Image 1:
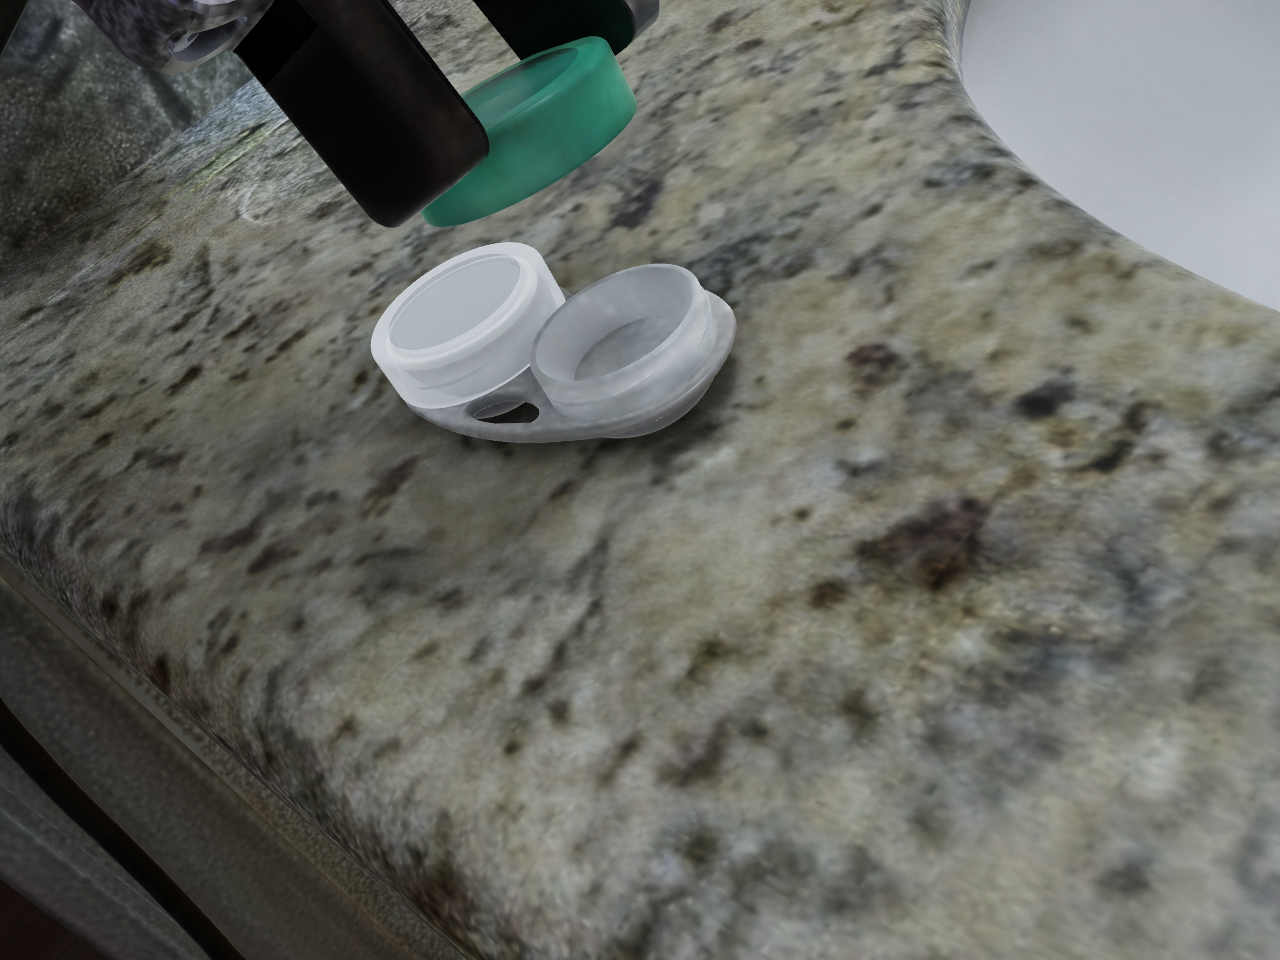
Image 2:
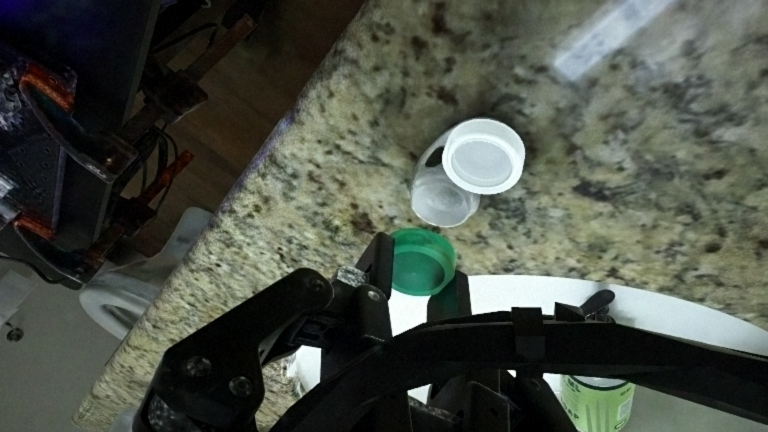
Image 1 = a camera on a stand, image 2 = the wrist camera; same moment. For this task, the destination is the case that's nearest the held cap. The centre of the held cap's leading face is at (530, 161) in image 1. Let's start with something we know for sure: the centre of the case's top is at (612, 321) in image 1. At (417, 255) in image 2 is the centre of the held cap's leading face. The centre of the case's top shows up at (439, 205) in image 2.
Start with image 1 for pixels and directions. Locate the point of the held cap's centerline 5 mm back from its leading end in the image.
(511, 126)
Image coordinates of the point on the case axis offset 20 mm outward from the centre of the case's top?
(548, 205)
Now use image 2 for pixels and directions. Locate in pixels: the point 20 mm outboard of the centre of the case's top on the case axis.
(428, 239)
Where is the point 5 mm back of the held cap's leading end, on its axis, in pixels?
(416, 264)
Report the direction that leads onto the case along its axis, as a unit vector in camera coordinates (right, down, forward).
[0.30, -0.70, 0.65]
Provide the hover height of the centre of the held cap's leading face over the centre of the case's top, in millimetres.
27.7 mm
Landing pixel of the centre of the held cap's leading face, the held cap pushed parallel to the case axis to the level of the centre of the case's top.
(434, 207)
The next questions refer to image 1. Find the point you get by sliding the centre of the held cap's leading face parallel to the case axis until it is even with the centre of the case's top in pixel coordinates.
(622, 328)
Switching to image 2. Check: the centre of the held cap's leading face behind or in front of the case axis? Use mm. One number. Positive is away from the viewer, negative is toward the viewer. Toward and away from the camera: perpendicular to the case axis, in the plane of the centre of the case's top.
2.2
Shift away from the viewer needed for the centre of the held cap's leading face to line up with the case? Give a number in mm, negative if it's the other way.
-2.2
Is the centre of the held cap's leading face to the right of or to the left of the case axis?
Left
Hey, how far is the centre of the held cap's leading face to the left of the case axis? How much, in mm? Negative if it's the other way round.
2.0
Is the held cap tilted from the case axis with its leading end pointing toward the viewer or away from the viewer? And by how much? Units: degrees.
Away, 5 degrees
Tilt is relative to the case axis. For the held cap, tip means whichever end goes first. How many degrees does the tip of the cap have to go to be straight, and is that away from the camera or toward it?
5°, toward the camera
